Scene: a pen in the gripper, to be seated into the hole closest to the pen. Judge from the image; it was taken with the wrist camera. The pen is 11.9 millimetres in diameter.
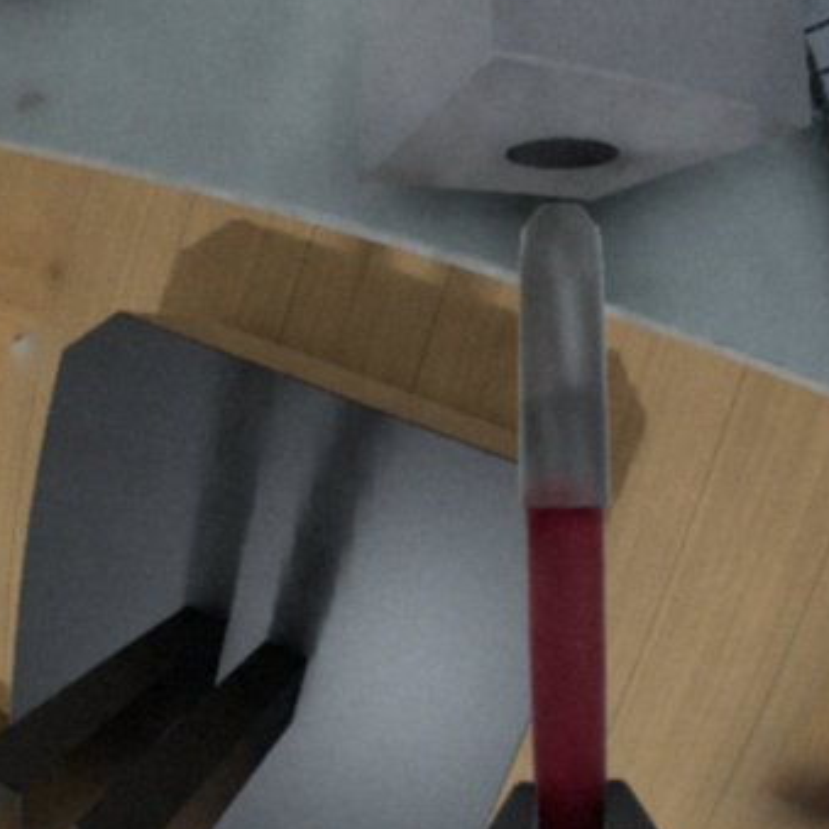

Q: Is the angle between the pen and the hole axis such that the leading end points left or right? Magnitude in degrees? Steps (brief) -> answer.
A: Leading end at (560, 205)
50 mm back along its center line: (566, 575)
If it were straight, that would be at (566, 565)
The difference has a component of 0.5 px left
At about 7.33 px/mm, that's 0.5 / 7.33 = 0.1 mm
Its tail end leans asin(0.1 / 50) = 0° that way
=> 0°
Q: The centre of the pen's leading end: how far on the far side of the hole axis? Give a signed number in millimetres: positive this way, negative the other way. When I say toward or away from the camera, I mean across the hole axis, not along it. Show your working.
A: Leading end at (560, 205), hole at (562, 154)
Gap along the axis ≈ 7.2 mm
Pushed straight in, it lands at (559, 155)
Its miss has a component of 0.8 px farther from the camera
Scale that way ≈ 1.95 px/mm
Offset = 0.8 / 1.95 = 0.4 mm
=> +0.4
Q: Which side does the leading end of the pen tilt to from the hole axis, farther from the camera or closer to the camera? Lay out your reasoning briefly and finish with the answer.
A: Leading end at (560, 205)
50 mm back along its center line: (566, 575)
If it were straight, that would be at (566, 565)
The difference has a component of 12.9 px closer to the camera
At about 1.99 px/mm, that's 12.9 / 1.99 = 6.5 mm
Its tail end leans asin(6.5 / 50) = 7° that way, so its leading end points farther from the camera
=> farther
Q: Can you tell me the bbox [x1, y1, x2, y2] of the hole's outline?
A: [504, 137, 620, 169]
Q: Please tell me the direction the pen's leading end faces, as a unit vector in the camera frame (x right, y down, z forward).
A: [-0.02, -1.00, -0.01]
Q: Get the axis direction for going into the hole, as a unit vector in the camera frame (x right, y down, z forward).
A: [-0.02, -0.99, -0.14]
